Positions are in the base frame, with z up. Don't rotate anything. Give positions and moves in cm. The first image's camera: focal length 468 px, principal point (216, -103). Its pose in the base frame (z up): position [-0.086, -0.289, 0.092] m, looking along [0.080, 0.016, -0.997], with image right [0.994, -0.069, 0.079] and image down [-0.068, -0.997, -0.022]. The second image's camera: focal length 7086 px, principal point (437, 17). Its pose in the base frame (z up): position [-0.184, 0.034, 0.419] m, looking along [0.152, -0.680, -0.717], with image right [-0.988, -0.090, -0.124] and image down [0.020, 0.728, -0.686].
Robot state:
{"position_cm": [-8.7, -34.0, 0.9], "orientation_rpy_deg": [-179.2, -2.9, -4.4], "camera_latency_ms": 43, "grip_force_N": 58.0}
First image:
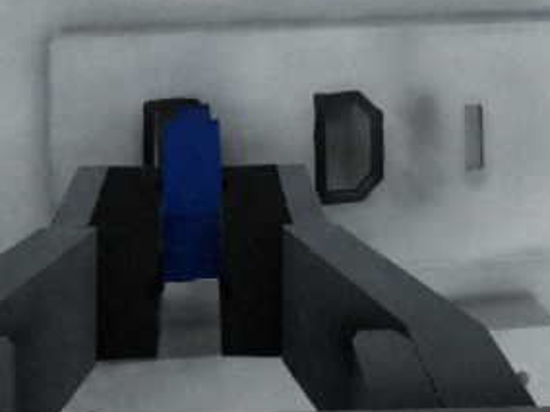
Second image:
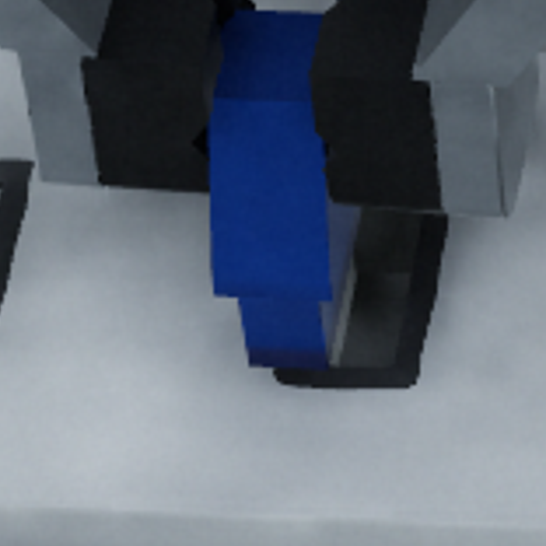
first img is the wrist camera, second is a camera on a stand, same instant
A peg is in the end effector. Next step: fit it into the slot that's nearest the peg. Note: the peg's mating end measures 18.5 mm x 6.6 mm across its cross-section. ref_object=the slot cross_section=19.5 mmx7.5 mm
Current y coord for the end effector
-34.0
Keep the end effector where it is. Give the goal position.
[-8.7, -34.0, 0.9]
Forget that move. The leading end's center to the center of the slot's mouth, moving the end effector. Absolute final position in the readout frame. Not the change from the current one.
[-9.2, -34.2, 0.8]
